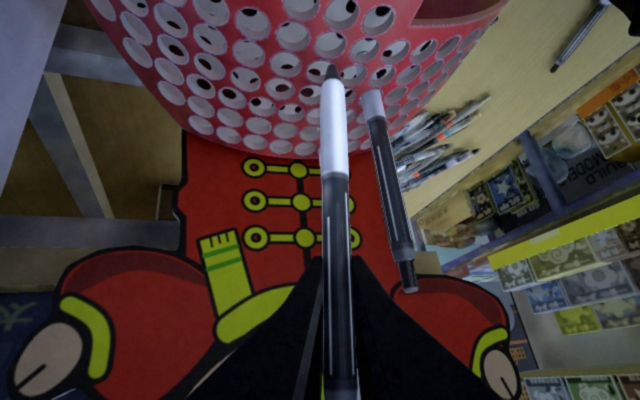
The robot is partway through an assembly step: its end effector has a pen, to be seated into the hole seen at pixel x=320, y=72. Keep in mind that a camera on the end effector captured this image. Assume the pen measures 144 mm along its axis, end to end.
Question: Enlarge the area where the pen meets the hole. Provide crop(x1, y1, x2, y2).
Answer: crop(260, 10, 380, 130)
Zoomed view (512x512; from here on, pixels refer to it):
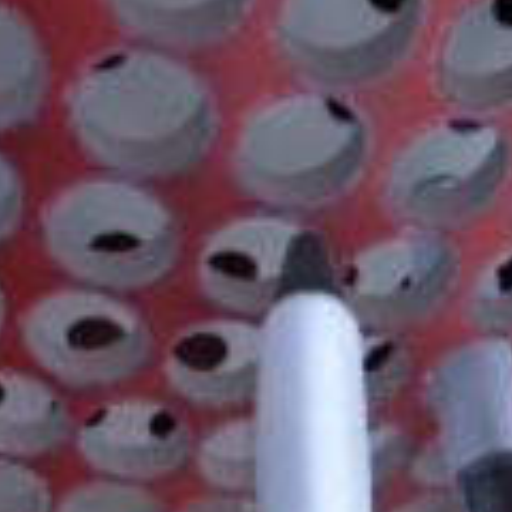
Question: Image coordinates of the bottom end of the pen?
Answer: (306, 239)
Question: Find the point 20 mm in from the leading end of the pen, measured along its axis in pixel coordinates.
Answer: (310, 387)
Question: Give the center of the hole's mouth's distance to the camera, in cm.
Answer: 16.9 cm
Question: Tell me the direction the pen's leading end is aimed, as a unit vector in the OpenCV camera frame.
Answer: [0.00, -0.90, 0.43]
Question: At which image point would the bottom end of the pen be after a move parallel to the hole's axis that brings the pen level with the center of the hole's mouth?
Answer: (303, 219)
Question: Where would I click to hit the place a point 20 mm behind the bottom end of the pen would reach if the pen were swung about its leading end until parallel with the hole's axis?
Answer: (332, 382)
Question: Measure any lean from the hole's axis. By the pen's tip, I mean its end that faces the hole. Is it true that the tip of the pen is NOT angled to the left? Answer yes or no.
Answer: yes
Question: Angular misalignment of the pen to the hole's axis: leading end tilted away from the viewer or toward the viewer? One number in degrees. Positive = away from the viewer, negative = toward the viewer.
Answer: -1
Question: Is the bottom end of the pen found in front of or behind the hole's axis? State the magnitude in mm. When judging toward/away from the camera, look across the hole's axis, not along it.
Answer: 4.9 mm in front
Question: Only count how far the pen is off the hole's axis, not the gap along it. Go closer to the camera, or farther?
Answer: Farther.
